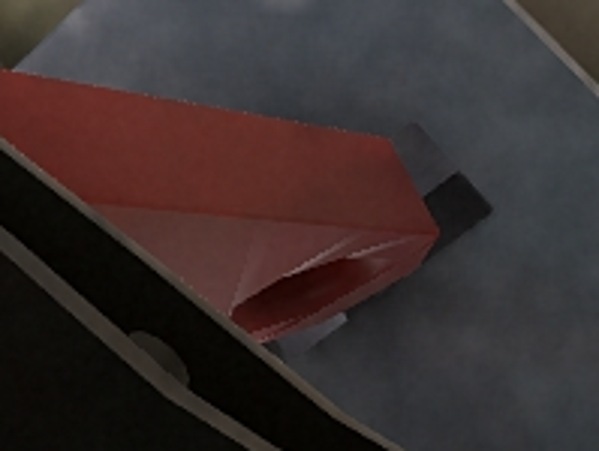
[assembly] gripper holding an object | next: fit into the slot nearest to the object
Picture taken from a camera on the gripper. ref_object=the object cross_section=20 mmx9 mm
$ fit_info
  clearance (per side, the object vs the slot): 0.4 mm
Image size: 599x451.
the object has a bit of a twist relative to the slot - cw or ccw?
cw
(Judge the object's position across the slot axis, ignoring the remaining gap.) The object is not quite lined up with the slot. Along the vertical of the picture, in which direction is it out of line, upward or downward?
Downward
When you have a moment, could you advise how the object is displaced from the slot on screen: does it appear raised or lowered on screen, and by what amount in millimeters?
Lowered, 0.7 mm
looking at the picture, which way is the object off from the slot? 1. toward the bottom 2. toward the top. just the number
1
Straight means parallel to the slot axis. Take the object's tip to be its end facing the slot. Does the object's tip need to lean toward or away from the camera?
It needs to lean away from the camera.
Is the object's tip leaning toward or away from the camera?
It's leaning toward the camera.
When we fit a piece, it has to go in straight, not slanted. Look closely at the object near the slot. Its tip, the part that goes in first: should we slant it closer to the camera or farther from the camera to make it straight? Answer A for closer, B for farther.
B
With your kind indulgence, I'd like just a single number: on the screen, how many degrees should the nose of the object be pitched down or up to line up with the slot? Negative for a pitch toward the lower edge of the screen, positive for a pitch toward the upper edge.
-2°
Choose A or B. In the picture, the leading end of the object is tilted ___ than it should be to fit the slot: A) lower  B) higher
B
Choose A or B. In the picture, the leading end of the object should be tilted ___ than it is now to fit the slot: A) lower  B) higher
A
